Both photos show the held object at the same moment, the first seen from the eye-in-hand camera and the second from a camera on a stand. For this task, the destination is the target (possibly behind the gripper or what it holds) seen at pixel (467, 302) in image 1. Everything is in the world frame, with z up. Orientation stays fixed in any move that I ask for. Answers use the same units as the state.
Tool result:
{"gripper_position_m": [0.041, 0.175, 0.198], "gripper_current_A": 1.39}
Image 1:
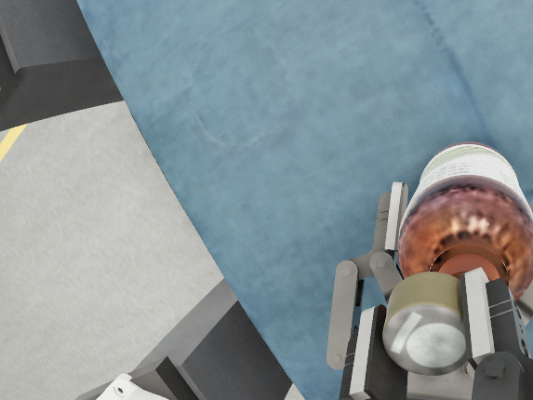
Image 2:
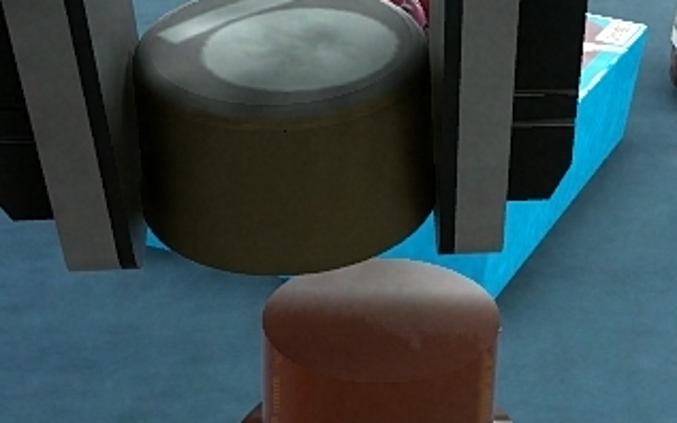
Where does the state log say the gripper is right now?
[0.041, 0.175, 0.198]
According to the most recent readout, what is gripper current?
1.39 A
